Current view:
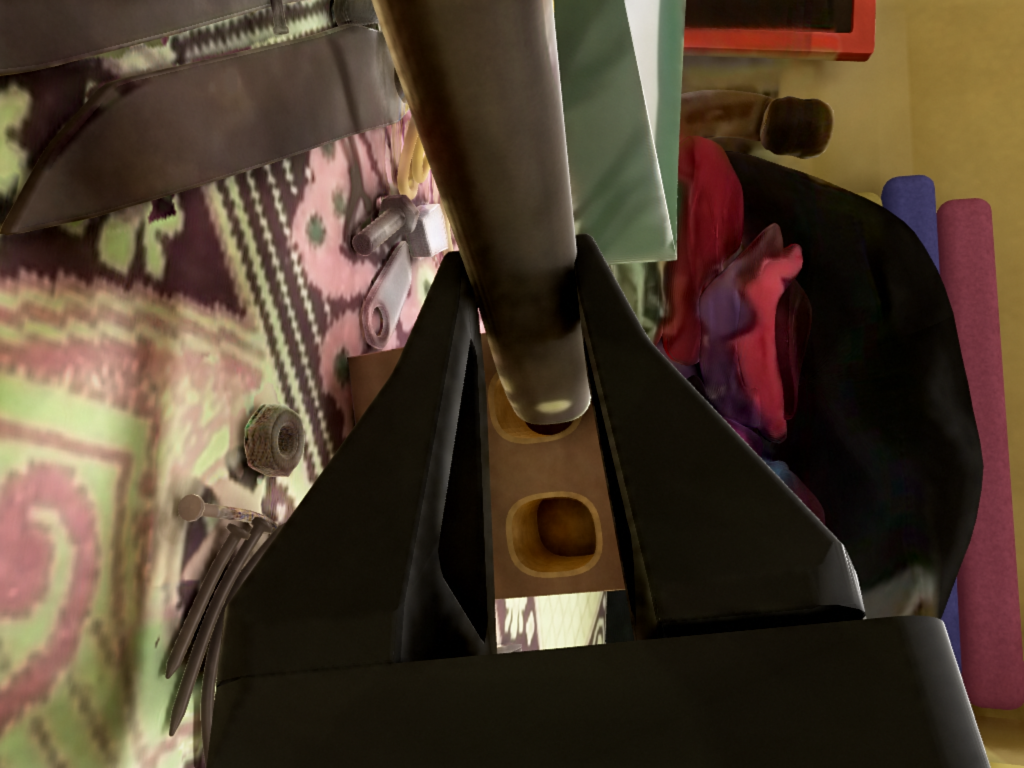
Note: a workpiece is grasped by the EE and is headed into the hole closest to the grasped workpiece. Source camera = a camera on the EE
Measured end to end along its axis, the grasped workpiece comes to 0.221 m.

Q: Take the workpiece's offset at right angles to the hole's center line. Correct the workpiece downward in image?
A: Yes
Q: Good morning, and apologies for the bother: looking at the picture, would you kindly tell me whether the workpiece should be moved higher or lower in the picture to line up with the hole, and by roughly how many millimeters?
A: Lower, by 1.7 mm
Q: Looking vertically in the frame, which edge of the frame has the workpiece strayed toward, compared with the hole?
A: The top edge
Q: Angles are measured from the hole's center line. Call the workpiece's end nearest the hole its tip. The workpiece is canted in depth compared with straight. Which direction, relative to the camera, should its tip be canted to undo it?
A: Toward the camera
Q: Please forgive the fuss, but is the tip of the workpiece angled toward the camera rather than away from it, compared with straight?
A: No
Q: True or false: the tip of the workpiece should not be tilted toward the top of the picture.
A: False
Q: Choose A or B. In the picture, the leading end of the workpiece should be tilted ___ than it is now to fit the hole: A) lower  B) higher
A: B
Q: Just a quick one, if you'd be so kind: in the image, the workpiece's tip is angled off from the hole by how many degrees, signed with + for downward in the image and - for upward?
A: +19.3°
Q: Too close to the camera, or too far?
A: Too close.
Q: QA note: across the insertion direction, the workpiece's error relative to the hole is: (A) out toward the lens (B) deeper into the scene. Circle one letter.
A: A
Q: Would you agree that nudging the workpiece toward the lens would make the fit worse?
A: Yes
